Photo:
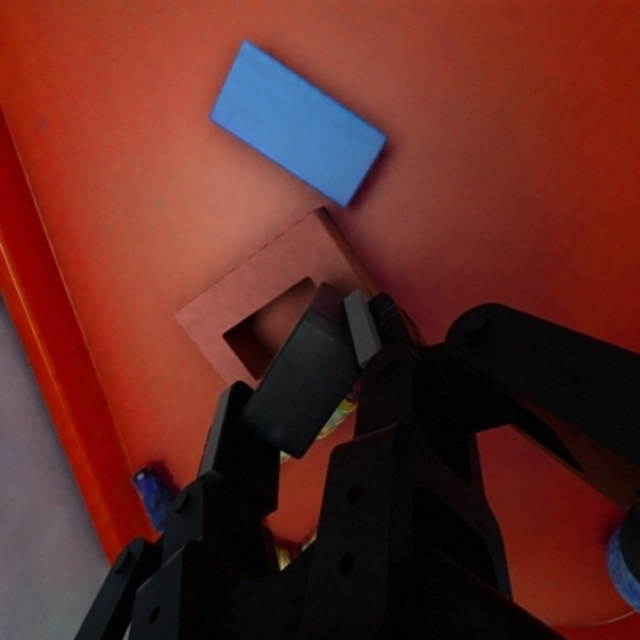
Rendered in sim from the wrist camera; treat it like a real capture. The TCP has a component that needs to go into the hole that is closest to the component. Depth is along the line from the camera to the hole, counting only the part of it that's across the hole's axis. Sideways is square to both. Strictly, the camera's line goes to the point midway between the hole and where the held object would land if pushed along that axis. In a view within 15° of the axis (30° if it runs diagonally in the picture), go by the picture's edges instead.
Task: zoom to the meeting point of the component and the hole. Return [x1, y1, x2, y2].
[180, 120, 520, 460]
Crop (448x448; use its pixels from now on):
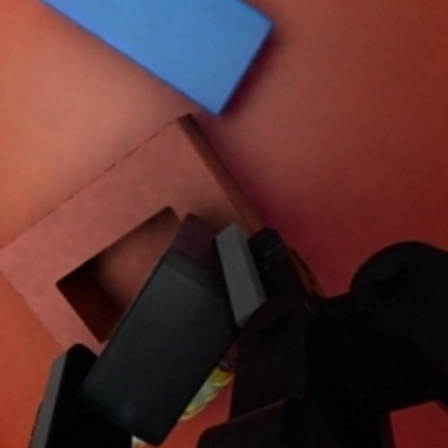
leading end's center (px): [185, 291]
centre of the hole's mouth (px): [133, 278]
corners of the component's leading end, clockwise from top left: [188, 211], [258, 255], [182, 366], [117, 325]
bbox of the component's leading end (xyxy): [117, 211, 258, 366]
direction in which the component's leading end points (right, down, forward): [0.13, -0.27, 0.95]
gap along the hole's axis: 3 mm
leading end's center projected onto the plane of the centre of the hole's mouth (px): [186, 287]
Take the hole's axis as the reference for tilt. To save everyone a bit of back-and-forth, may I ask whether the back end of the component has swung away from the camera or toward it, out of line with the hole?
Toward
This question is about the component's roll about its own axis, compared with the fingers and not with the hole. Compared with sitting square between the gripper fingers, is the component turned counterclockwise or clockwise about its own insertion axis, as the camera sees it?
Counterclockwise
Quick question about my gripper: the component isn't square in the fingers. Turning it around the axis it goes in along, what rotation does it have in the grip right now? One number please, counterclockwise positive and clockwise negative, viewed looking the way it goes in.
20°
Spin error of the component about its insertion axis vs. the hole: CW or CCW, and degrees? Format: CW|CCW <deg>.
CCW 24
